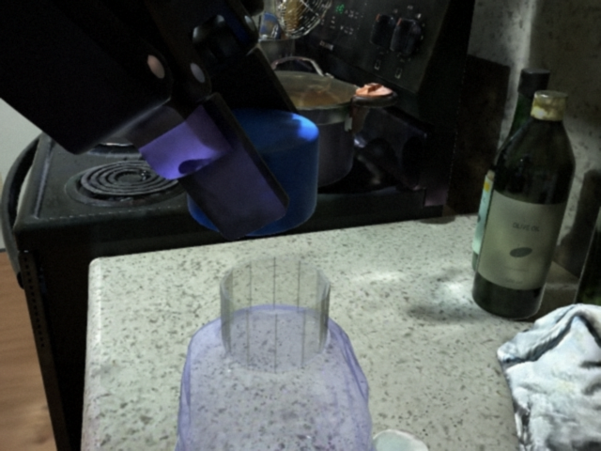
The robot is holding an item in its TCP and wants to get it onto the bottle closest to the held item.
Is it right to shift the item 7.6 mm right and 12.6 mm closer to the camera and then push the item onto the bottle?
Not yet. Swing the item's upper end 4° farther from the camera, pivoting on its bottom. Then make that move, and guide it straight on.
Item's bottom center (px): (252, 205)
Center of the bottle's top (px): (275, 282)
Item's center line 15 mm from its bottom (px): (252, 163)
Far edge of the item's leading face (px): (253, 178)
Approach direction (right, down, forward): [-0.03, 0.90, 0.43]
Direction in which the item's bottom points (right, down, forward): [-0.03, 0.87, 0.50]
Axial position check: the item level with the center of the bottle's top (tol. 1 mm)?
No
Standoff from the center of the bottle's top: 22.1 mm
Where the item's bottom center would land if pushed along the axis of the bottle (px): (252, 263)
